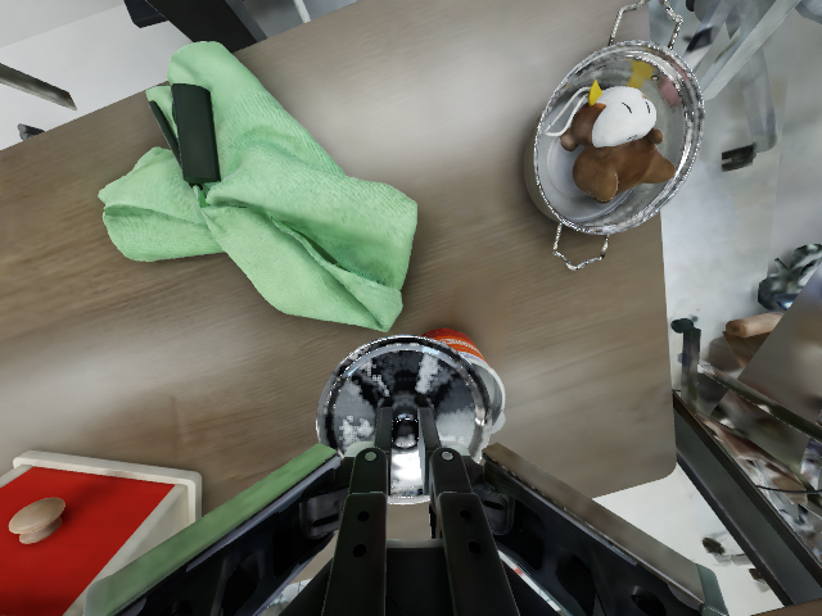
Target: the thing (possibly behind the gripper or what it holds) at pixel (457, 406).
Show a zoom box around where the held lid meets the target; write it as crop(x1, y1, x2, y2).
crop(160, 250, 500, 590)
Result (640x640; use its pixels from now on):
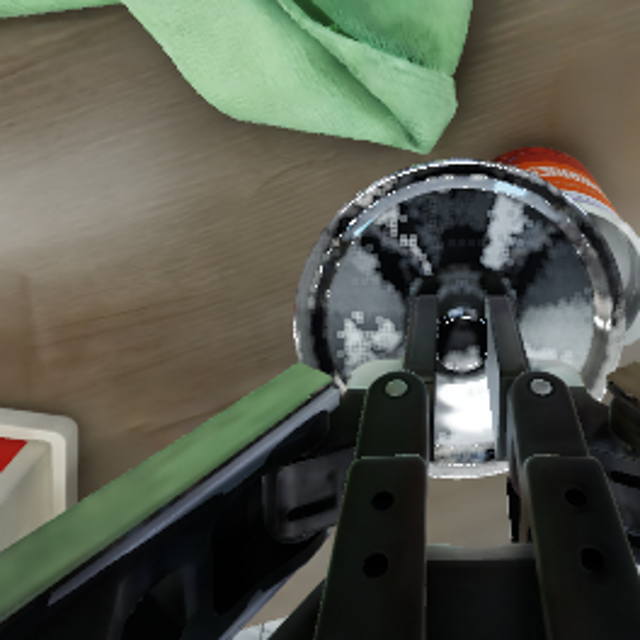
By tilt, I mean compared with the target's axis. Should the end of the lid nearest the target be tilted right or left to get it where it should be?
right
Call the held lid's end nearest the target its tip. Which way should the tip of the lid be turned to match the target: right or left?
Right
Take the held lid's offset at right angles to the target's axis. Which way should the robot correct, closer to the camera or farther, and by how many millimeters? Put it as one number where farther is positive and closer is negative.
+12.2 mm
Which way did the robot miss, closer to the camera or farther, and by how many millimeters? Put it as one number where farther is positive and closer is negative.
-12.2 mm
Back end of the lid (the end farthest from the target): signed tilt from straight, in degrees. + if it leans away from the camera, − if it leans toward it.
-12°
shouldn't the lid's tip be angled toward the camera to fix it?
yes
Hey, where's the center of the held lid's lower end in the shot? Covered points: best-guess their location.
(461, 319)
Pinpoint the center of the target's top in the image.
(561, 293)
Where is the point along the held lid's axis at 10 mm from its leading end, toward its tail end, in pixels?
(462, 337)
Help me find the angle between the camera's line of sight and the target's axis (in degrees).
38°
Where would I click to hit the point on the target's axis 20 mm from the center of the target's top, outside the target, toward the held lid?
(574, 335)
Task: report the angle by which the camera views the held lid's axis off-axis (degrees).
27°
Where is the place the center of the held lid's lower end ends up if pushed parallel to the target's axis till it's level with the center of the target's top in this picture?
(460, 280)
